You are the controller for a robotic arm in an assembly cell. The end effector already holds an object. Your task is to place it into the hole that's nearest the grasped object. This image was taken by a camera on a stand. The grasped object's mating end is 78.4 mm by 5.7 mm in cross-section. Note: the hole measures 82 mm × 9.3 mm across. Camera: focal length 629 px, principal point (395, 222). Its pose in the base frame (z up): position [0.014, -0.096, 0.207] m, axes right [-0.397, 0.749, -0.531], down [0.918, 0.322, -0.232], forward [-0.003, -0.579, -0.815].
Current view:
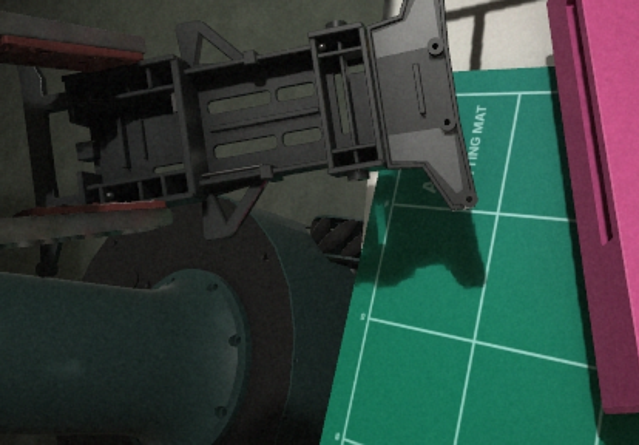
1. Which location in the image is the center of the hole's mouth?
(587, 110)
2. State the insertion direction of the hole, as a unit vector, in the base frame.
[-0.43, 0.72, -0.54]
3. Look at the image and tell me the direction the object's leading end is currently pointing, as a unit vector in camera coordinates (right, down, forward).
[0.98, -0.15, -0.13]
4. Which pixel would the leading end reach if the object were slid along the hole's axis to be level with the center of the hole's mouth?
(576, 78)
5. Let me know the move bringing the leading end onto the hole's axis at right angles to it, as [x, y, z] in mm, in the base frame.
[10.3, 9.5, 4.3]
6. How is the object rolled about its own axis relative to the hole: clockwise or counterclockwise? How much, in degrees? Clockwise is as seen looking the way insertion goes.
clockwise, 15°
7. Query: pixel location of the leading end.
(459, 82)
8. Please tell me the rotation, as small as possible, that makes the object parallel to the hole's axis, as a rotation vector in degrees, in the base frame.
[-8, -7, -3]
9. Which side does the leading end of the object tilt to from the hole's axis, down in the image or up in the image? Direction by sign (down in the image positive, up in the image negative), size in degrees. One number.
-8
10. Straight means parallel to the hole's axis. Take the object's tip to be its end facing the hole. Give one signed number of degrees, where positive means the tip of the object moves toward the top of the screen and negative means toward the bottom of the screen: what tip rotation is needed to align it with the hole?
-8
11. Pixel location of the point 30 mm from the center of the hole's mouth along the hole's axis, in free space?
(487, 114)
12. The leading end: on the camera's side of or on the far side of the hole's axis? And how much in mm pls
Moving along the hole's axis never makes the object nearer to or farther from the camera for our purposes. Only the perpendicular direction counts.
far side, 11.1 mm
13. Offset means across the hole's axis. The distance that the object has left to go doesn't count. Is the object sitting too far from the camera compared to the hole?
Yes
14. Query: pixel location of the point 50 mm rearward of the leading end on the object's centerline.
(305, 111)
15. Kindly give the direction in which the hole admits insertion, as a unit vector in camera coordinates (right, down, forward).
[1.00, -0.04, 0.02]
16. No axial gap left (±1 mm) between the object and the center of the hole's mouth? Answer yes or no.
no
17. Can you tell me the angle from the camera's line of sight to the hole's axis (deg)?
72°
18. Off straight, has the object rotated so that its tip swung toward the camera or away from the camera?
Toward the camera
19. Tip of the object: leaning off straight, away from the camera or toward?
Toward
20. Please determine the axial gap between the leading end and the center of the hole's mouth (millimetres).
36.6 mm
